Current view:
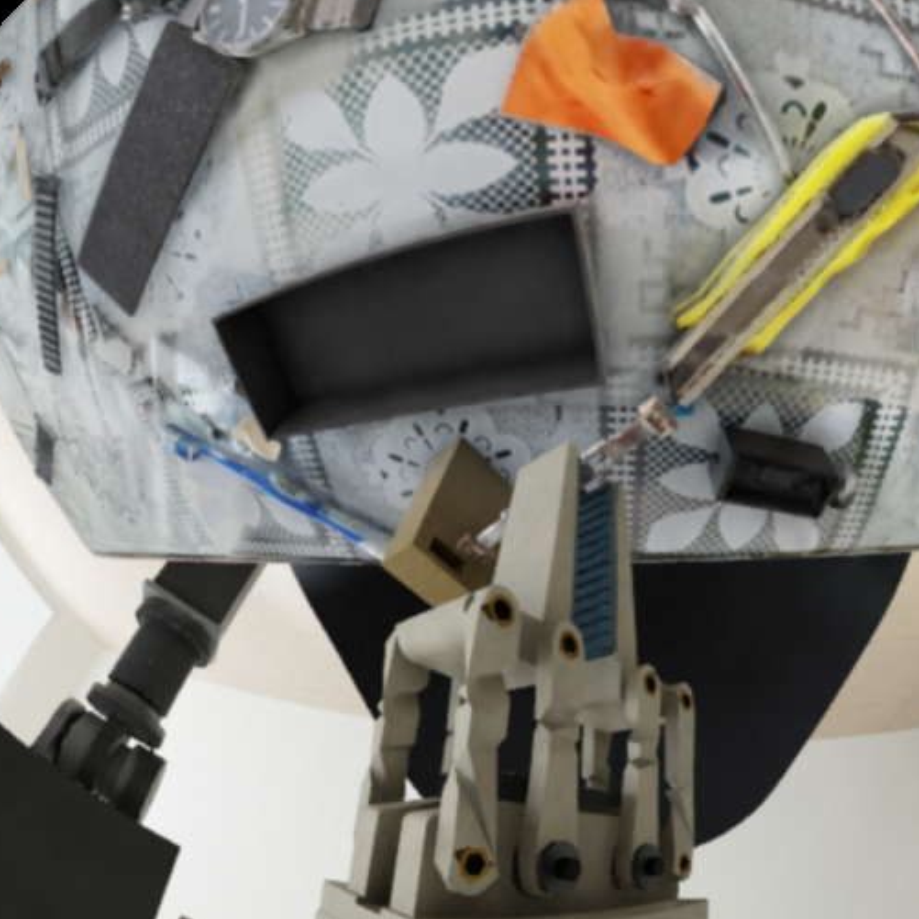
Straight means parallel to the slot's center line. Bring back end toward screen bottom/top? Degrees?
Toward screen bottom, 5°

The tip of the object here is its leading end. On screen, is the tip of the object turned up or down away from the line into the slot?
down

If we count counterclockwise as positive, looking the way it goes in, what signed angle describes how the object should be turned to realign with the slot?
-13°

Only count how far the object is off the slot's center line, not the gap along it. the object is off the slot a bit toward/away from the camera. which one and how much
toward, 1.8 mm

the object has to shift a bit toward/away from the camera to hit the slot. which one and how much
away, 1.8 mm

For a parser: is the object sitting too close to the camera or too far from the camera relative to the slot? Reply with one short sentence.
It is too close to the camera.

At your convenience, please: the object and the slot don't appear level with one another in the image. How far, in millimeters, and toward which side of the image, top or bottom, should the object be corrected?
Toward the top, 3.2 mm

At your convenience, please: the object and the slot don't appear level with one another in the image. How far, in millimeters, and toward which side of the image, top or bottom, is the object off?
Toward the bottom, 3.2 mm

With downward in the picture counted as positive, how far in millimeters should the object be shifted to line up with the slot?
-3.2 mm

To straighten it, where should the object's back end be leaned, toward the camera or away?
It should be leaned toward the camera.
